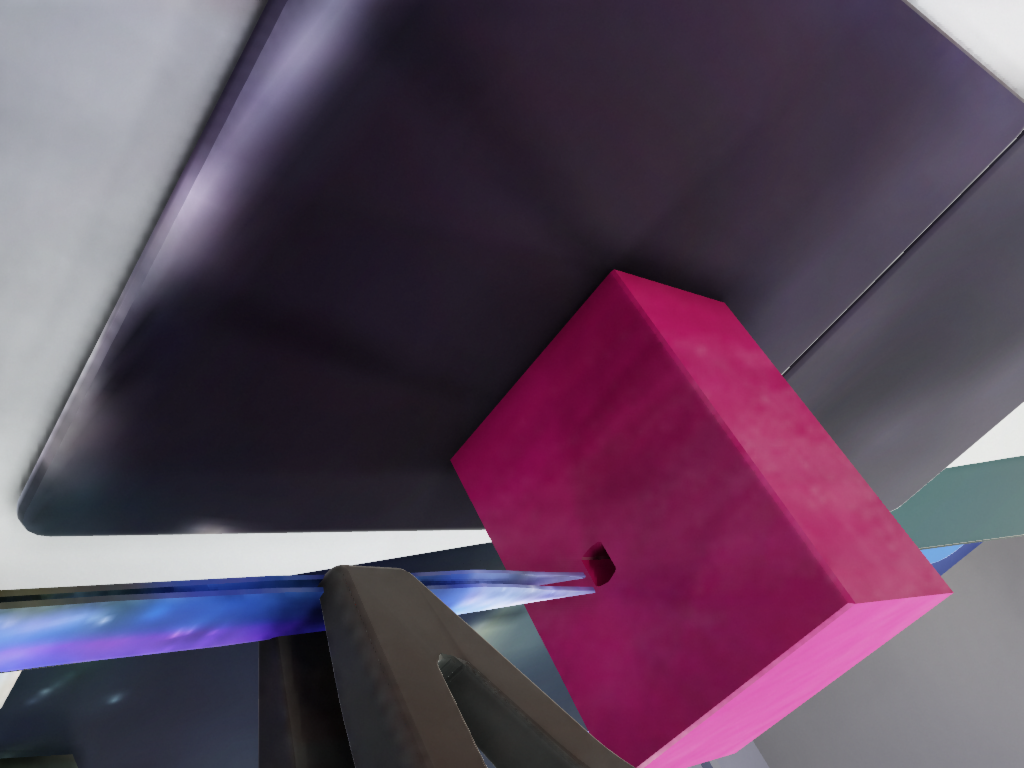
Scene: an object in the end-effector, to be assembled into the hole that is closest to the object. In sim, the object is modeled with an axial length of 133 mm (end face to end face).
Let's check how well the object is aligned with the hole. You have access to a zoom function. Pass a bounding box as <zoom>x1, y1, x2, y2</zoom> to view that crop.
<zoom>450, 500, 670, 720</zoom>
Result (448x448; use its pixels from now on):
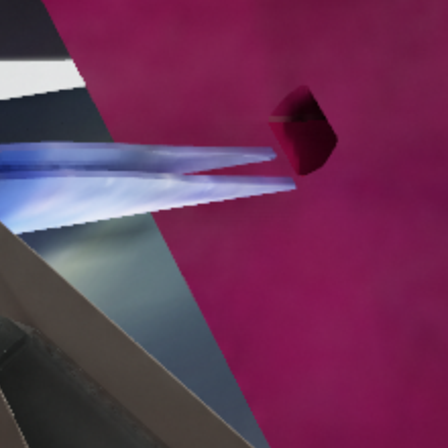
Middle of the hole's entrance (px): (303, 132)
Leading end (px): (281, 168)
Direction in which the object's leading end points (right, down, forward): [0.45, 0.14, 0.88]
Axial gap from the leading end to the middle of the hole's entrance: 2.4 mm
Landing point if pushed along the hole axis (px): (297, 167)
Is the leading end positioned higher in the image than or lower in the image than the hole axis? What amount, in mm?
Lower, 3.2 mm
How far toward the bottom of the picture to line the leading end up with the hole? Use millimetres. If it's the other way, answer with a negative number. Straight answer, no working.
-3.2
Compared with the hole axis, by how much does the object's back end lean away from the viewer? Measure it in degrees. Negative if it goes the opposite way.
-17
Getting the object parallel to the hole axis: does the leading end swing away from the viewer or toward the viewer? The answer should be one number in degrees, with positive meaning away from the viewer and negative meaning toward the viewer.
-17
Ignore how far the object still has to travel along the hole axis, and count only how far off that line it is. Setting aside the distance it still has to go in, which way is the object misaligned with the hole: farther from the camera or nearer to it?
Farther
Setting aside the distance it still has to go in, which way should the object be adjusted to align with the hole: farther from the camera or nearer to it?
Nearer
